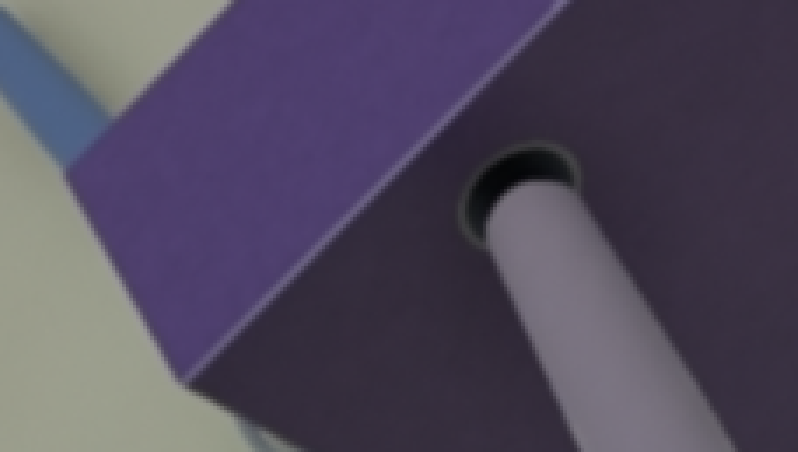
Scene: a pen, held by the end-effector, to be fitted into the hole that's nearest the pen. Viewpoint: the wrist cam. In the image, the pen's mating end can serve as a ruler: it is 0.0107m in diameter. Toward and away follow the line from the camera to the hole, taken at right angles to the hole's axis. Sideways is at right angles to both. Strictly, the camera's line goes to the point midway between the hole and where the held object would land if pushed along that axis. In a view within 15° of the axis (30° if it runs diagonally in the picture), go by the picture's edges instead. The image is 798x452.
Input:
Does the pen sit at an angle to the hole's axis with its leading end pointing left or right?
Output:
Right
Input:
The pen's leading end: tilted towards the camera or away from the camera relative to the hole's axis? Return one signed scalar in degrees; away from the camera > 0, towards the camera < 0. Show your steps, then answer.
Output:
If it were straight, the pen would be seen about 45° from end-on
It's seen about 37° from end-on
Its tail end leans 45 - 37 = 8° towards the camera, so its leading end points away from the camera
So: 8
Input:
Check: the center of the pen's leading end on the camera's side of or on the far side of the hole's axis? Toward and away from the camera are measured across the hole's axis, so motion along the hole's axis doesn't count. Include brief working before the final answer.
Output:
Leading end at (530, 214), hole at (520, 197)
Gap along the axis ≈ 7.6 mm
Pushed straight in, it lands at (498, 170)
Its miss has a component of 35.2 px towards the camera
Scale that way ≈ 7.29 px/mm
Offset = 35.2 / 7.29 = 4.8 mm
So: Camera's side
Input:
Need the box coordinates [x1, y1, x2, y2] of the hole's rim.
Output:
[465, 147, 574, 246]
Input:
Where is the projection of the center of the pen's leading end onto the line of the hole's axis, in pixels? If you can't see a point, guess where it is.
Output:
(553, 241)
